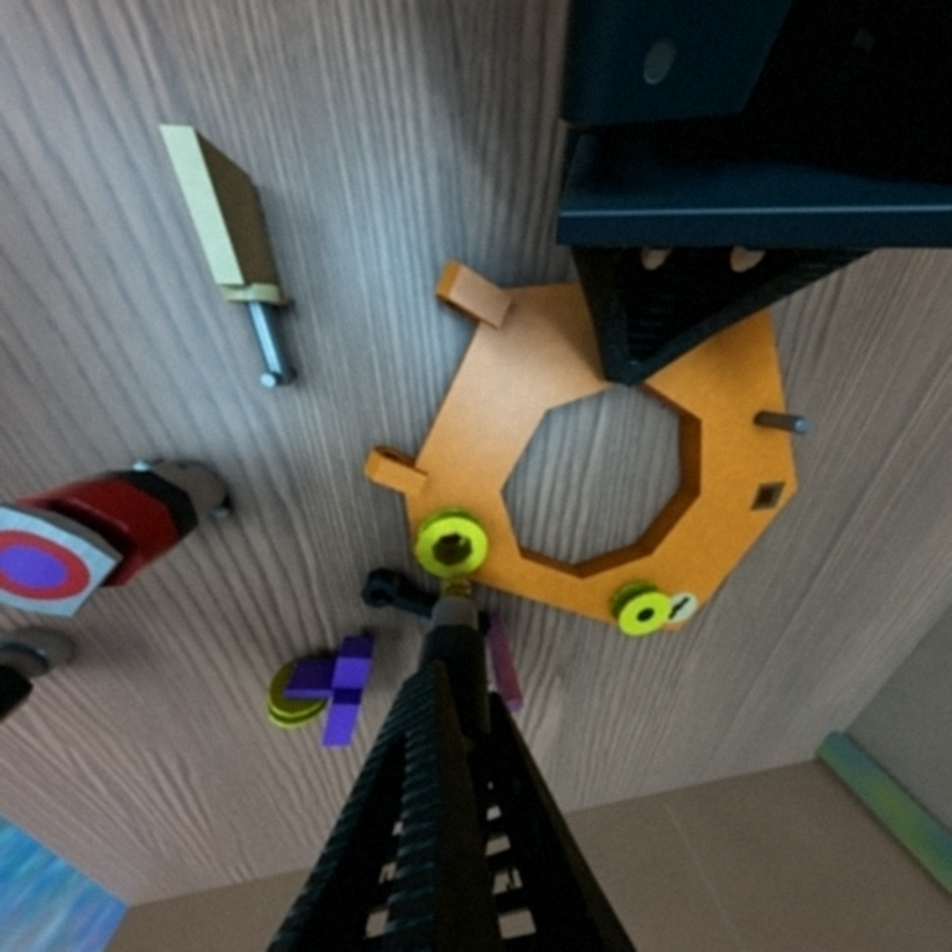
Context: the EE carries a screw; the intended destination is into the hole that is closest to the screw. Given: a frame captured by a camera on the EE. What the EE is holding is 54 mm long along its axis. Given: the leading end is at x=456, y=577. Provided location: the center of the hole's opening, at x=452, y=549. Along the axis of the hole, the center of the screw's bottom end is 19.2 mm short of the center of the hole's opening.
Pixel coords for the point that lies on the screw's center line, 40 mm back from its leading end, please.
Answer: x=452, y=685

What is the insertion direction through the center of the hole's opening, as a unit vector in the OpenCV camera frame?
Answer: [-0.13, -0.37, 0.92]

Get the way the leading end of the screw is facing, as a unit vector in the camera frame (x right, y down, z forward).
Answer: [-0.03, -0.46, 0.89]

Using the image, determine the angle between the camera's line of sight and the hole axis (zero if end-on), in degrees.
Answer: 37 deg

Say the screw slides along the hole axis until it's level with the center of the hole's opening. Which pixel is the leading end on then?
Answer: x=453, y=549

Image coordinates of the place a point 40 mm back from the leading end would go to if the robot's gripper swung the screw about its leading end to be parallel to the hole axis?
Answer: x=465, y=676

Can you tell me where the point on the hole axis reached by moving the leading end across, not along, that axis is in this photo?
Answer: x=455, y=577

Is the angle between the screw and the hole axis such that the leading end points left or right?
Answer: Right

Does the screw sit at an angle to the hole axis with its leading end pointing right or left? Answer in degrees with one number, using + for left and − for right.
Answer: -6

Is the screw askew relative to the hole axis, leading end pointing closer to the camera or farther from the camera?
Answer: Closer

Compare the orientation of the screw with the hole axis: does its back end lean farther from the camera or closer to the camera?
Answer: Farther

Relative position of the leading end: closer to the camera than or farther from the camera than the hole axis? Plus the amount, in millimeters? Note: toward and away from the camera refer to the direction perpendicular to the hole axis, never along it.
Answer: 0 mm

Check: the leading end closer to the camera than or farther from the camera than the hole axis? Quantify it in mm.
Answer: 0 mm
